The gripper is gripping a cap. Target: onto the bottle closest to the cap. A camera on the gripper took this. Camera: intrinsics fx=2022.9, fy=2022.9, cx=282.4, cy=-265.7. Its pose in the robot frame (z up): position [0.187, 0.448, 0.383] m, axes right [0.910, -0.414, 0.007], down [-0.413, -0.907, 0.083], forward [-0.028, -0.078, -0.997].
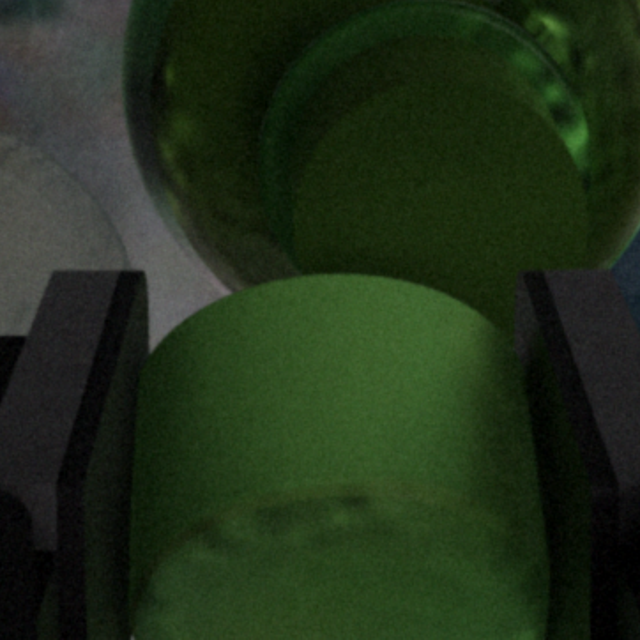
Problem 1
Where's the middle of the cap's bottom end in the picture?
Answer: [330, 404]
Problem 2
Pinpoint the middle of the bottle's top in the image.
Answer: [440, 225]
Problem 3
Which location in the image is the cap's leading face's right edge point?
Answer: [527, 382]
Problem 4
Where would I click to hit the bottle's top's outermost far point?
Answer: [463, 367]
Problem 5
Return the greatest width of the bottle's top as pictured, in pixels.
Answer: 296 px
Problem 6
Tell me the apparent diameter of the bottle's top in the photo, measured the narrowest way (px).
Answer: 285 px
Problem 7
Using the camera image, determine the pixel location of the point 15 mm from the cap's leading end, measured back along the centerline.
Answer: [340, 589]
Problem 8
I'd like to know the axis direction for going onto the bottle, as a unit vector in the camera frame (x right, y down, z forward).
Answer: [-0.01, -0.08, 1.00]
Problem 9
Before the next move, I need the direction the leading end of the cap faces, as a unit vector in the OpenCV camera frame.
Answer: [-0.03, -0.56, 0.83]
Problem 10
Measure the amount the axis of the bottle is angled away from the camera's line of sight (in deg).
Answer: 19 deg
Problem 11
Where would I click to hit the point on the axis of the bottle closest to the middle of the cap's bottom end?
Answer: [473, 352]
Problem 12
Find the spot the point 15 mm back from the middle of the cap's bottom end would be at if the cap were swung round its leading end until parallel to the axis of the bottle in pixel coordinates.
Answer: [336, 497]
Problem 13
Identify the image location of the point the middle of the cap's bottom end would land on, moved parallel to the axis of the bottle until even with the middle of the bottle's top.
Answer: [320, 269]
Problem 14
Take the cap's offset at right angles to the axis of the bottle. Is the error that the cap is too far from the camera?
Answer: Yes
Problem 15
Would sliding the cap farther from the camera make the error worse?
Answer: Yes
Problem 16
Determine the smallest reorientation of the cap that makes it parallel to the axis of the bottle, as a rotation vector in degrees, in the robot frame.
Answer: [-27, 11, 0]
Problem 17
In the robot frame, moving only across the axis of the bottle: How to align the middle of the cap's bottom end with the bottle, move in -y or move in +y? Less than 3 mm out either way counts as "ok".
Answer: ok
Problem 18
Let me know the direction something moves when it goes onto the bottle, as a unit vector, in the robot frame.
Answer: [0.00, 0.00, -1.00]
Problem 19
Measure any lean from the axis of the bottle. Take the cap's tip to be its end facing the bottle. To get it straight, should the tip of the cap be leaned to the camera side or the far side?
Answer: Lean it 29° to the far side.
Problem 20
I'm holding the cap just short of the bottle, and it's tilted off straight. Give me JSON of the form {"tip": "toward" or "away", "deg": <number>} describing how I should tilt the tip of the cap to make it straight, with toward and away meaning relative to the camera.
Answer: {"tip": "away", "deg": 29}
